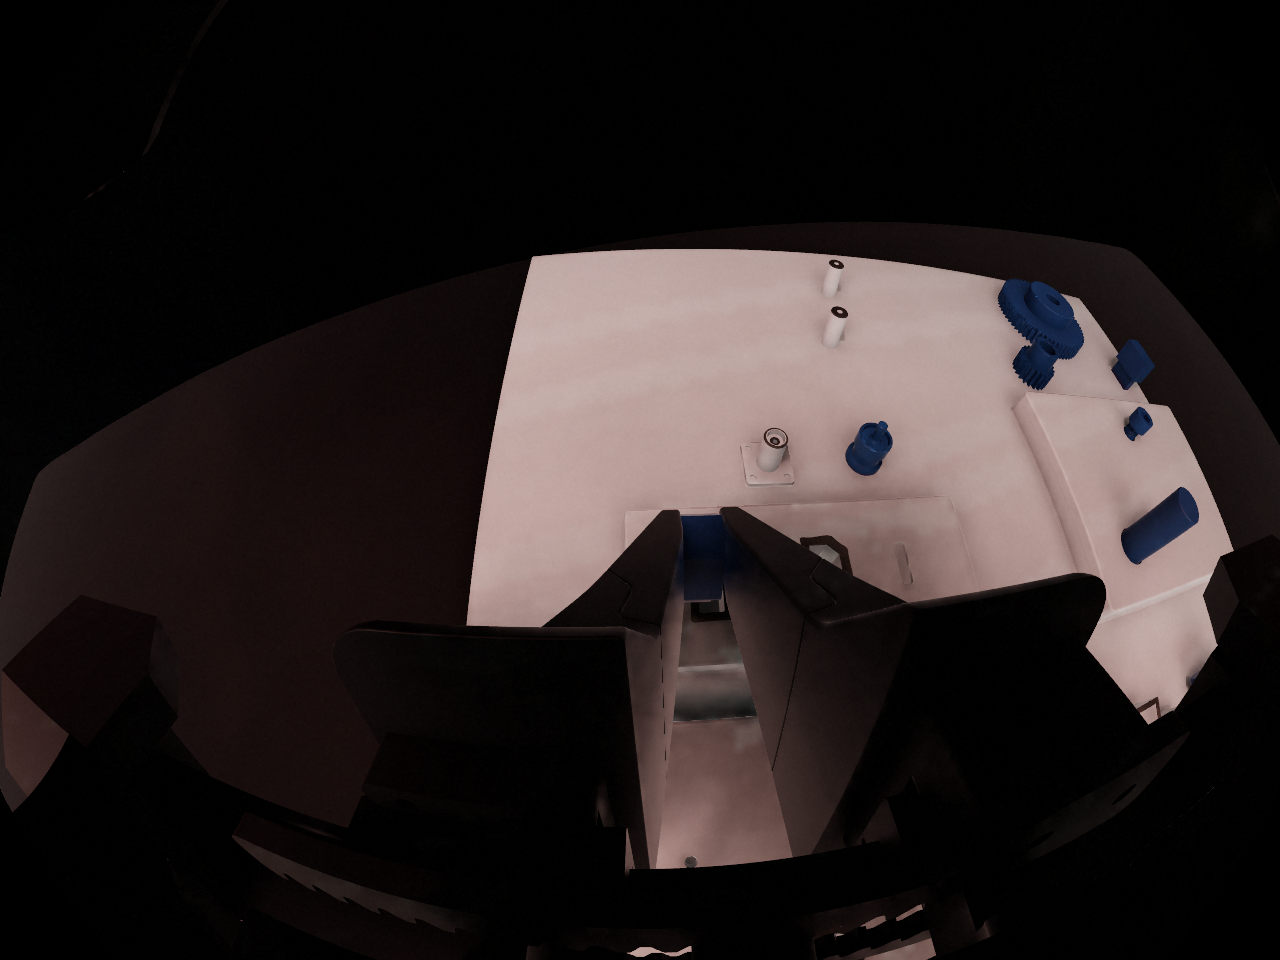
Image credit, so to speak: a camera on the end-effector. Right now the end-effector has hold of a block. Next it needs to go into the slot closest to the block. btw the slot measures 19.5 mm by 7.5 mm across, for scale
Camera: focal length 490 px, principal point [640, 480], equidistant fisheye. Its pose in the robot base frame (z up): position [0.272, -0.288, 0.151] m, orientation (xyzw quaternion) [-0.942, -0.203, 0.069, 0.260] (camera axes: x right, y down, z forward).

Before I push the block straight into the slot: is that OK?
No. Tilt the block's upper end 7° to the far side, pivoting on its leading end. Shift the block 5 mm right and 4 mm to the far side. Then guide it straight in.
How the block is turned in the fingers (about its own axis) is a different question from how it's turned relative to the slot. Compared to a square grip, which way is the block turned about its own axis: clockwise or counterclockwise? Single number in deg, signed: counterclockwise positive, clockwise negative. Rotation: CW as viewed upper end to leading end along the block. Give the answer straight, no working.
-1
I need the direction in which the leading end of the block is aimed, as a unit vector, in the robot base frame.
[-0.02, 0.11, -0.99]
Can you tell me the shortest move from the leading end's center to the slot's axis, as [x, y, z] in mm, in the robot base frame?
[4.0, 4.3, 0.0]
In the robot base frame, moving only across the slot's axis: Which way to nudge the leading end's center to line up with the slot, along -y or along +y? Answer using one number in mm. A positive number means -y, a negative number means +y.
-4
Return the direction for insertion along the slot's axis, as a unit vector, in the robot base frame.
[0.00, 0.00, -1.00]
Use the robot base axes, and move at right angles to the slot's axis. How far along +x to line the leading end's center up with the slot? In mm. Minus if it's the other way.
4
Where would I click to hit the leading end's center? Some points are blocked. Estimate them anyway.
[696, 567]
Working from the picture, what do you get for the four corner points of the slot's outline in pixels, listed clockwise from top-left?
[694, 550], [719, 549], [725, 611], [699, 613]
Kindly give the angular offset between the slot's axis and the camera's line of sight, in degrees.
20
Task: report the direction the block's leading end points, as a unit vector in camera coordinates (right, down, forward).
[0.05, 0.42, 0.91]
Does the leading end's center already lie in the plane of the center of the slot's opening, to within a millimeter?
No
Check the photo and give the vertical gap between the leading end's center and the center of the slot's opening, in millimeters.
17
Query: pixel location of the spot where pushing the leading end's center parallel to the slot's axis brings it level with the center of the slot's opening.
[691, 588]
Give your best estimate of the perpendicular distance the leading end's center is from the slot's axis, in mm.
6
